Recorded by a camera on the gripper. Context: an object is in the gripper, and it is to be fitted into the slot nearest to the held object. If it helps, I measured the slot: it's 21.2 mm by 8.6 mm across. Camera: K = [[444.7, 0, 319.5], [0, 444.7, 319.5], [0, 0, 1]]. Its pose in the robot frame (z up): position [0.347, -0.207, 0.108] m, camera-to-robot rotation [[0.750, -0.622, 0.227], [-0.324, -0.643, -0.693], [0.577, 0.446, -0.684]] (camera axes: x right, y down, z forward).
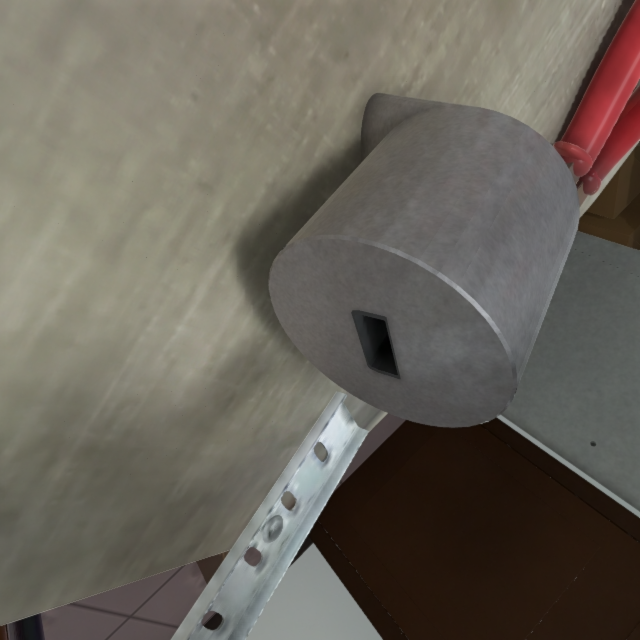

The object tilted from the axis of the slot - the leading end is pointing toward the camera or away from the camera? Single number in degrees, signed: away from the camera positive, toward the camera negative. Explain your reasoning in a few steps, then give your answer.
If it were straight, the object would be seen about 67° from end-on
It's seen about 69° from end-on
Its rear end leans 69 - 67 = 2° away from the camera, so its leading end points toward the camera
Final answer: -2
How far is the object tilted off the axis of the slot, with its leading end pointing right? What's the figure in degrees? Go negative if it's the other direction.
1
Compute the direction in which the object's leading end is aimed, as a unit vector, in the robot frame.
[0.95, -0.04, -0.32]
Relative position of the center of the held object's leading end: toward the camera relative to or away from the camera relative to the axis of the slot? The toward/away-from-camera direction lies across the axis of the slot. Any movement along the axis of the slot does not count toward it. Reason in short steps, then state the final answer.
Leading end at (352, 411), slot at (376, 345)
Gap along the axis ≈ 15.9 mm
Pushed straight in, it lands at (381, 363)
Its miss has a component of 13.1 px away from the camera
Scale that way ≈ 1.98 px/mm
Offset = 13.1 / 1.98 = 6.6 mm
Final answer: Away
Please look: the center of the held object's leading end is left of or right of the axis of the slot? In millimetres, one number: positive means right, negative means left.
3.5
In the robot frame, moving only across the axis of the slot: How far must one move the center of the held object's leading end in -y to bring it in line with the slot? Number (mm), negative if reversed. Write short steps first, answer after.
Move right ≈ -3.5 mm, along [0.27, -0.50, 0.82]
Move away from the camera ≈ -6.6 mm, along [-0.24, -0.86, -0.45]
y: -3.5 × -0.5 + -6.6 × -0.86 = 7.4 mm
Final answer: -7.4
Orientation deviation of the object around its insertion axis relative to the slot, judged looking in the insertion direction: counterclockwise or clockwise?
counterclockwise
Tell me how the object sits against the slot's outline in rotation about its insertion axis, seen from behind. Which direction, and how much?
Counterclockwise, 8 degrees
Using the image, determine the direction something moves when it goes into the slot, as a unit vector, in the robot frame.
[0.93, -0.07, -0.35]
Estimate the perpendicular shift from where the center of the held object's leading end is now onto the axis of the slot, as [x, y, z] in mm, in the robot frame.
[0.6, 7.5, 0.1]
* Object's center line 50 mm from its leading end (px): (223, 618)
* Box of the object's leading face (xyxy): [334, 390, 368, 431]
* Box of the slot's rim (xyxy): [353, 312, 398, 375]
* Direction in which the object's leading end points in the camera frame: [0.54, -0.70, 0.47]
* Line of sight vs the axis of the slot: 58°
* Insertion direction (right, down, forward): [0.52, -0.69, 0.50]
